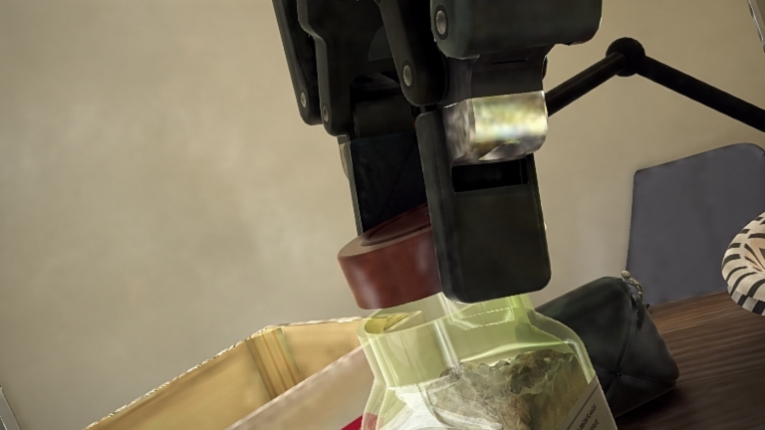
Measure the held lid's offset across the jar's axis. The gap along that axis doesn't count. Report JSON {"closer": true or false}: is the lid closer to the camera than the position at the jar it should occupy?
{"closer": false}

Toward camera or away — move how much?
2.4 mm toward the camera.

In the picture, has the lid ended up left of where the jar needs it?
No
